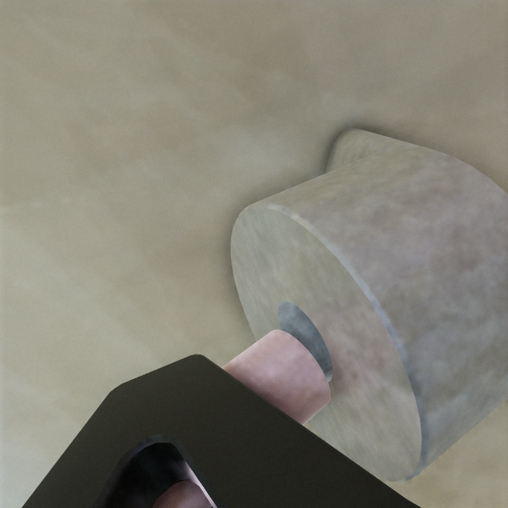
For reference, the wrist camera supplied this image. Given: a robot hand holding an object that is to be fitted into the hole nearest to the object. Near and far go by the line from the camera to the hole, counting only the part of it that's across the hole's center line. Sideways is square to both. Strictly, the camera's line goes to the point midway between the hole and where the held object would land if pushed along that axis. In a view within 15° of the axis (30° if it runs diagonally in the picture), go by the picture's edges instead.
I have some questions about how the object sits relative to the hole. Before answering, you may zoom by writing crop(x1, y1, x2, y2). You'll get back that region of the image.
crop(170, 210, 400, 440)
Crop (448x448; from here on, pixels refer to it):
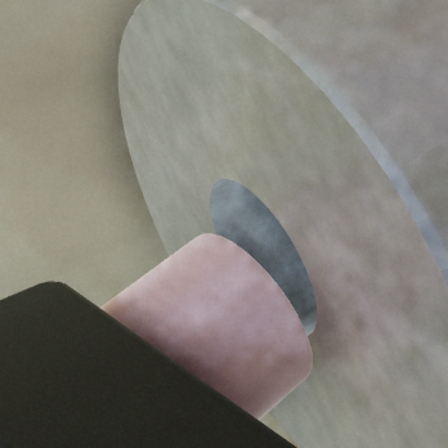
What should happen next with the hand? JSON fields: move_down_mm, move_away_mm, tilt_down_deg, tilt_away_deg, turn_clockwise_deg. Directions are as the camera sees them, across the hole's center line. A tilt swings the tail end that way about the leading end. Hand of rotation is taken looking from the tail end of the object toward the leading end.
{"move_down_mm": -2.7, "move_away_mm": 0.4, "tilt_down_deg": -7, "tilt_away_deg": 0, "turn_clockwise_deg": 0}
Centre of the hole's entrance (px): [259, 257]
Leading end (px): [254, 302]
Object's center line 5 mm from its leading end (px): [205, 341]
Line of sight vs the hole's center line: 68°
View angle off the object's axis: 70°
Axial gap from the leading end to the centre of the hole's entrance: 2.5 mm
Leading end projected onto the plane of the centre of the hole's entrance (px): [279, 286]
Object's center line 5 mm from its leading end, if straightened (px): [201, 334]
